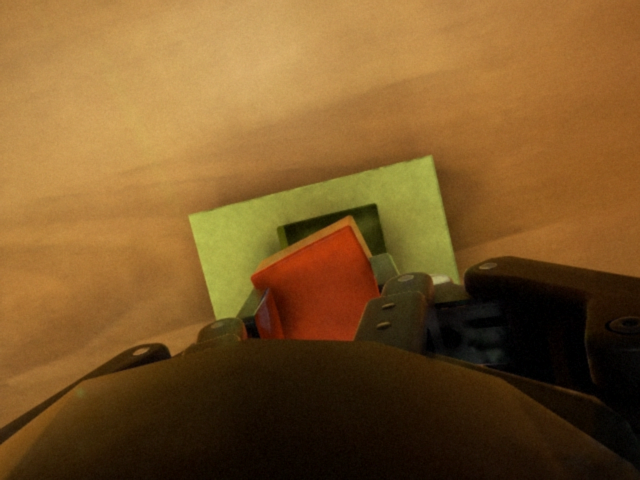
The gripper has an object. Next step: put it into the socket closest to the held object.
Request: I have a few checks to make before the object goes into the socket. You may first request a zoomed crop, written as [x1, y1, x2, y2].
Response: [170, 150, 450, 430]
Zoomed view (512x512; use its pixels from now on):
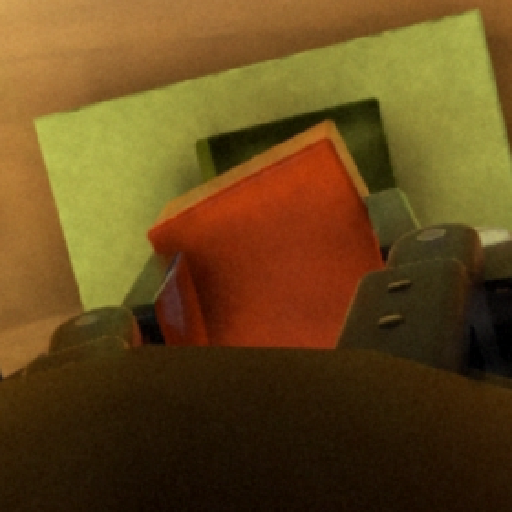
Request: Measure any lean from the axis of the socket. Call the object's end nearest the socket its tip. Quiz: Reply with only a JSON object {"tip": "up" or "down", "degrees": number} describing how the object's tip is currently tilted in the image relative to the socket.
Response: {"tip": "up", "degrees": 2}
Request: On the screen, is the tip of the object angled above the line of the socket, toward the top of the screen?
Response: Yes
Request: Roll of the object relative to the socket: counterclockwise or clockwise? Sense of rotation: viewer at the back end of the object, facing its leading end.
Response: Counterclockwise
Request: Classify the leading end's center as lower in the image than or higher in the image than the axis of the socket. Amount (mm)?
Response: Lower, 6.1 mm
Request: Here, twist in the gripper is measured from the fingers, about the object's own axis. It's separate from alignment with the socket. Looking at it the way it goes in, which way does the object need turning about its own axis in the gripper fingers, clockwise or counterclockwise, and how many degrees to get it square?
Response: 13° clockwise
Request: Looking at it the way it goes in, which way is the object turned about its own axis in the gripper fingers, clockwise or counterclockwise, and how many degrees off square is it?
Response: 13° counterclockwise
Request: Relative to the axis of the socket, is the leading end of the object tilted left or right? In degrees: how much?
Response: Left, 2°
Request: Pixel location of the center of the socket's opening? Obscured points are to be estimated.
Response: (306, 209)
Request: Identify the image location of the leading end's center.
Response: (289, 240)
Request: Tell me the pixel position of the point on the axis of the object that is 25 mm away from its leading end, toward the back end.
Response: (285, 272)
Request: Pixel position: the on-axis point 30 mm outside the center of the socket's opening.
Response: (297, 237)
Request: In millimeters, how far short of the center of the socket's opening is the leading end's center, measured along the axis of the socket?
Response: Can't tell exactly from nearly end-on: roughly 0 to 11 mm. A look from the side would help.
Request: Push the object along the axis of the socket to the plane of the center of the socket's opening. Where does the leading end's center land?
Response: (290, 239)
